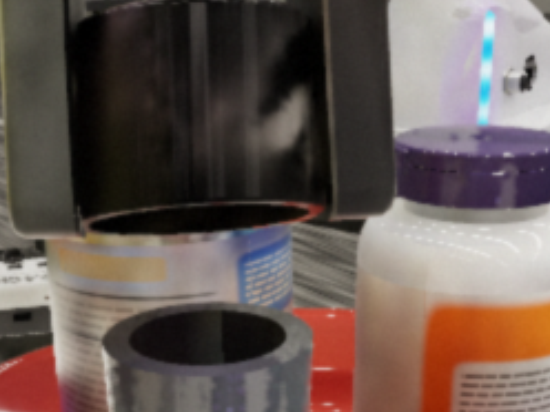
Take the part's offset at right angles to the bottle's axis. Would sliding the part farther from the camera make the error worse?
Yes
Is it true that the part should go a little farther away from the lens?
No
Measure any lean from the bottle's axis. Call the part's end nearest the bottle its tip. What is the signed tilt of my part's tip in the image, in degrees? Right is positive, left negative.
2°
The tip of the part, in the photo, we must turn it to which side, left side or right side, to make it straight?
left
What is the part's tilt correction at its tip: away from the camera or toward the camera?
The tip needs 21° away from the camera.
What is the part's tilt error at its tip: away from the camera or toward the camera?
The tip is off by 21° toward the camera.
